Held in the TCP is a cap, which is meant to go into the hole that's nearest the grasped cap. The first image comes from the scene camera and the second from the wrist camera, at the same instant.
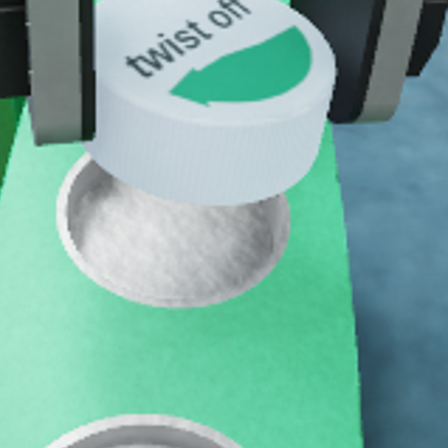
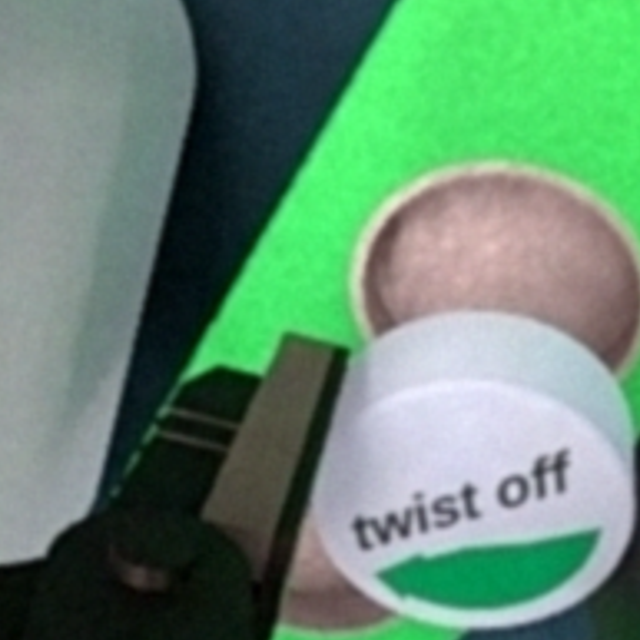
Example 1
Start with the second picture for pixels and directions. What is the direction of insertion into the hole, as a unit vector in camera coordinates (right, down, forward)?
[0.09, -0.58, 0.81]
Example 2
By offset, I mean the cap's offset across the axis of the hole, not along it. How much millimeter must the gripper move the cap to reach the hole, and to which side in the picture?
0.7 mm to the left
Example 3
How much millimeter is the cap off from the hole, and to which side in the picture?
0.7 mm to the right
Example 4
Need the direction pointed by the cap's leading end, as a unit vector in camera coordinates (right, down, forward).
[0.00, -0.55, 0.83]
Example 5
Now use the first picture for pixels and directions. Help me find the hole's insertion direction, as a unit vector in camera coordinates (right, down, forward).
[0.04, 0.60, 0.80]
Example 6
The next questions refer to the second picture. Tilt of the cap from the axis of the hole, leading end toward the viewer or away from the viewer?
Away
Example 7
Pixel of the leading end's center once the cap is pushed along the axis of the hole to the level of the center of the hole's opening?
[501, 327]
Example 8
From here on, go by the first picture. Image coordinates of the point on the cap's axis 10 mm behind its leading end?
[207, 54]
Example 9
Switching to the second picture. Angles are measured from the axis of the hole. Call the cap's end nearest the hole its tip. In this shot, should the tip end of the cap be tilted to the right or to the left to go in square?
It should be tilted to the right.
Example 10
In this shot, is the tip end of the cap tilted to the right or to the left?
It's tilted to the left.
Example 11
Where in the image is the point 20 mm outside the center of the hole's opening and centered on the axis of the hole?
[481, 400]
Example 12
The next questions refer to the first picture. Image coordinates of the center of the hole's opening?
[174, 207]
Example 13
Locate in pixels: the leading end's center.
[197, 116]
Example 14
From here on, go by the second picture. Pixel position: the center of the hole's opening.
[501, 302]
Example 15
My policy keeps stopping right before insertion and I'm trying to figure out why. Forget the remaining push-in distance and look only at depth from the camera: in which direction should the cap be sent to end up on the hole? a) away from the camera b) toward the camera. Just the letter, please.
b
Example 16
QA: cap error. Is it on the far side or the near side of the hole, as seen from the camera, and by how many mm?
Far side, 3.6 mm
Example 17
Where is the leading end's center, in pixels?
[479, 441]
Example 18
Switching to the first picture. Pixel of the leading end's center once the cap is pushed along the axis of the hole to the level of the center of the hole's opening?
[186, 223]
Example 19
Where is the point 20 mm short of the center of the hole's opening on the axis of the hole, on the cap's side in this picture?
[182, 114]
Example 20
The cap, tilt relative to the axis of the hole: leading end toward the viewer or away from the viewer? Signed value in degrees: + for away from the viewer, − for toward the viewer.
-4.1
